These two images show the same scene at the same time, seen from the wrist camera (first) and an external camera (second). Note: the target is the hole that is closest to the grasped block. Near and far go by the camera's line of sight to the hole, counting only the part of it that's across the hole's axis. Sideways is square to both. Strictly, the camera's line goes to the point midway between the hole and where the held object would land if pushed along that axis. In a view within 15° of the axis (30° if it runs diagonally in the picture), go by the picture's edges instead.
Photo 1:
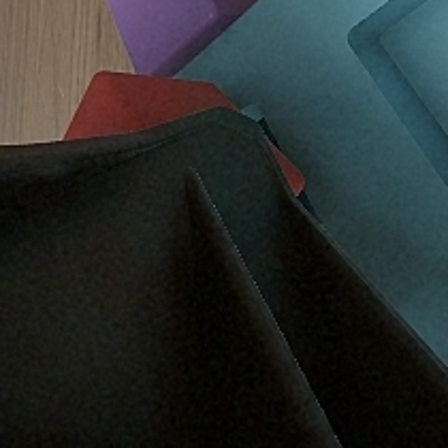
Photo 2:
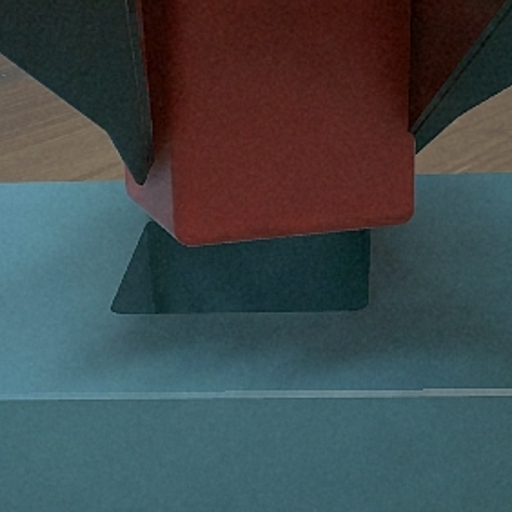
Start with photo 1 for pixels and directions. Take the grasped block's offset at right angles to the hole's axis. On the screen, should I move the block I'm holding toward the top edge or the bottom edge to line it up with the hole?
bottom
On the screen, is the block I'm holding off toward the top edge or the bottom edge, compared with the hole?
top
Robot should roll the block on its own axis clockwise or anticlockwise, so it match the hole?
clockwise
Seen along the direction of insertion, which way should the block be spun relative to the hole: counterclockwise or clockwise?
It should be spun clockwise.
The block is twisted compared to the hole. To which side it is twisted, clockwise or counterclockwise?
Counterclockwise
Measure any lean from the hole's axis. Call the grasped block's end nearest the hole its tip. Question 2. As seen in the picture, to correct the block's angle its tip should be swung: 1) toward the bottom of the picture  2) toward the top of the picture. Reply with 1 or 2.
2
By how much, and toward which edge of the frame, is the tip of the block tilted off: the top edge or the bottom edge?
8.4° toward the bottom edge
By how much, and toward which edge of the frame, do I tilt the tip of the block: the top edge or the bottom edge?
8.4° toward the top edge
